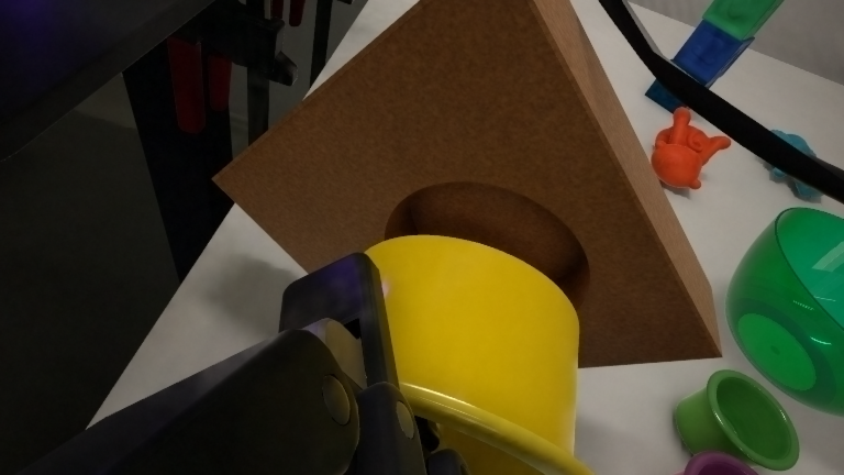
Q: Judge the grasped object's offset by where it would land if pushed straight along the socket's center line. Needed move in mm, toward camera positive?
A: -10.6 mm
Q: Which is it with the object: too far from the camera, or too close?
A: Too close to the camera, 10.6 mm.
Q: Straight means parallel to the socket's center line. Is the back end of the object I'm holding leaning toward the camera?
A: No.
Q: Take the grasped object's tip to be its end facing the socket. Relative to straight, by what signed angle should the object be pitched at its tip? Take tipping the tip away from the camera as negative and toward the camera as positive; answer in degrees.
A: -7°
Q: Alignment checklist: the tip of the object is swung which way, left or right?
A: left
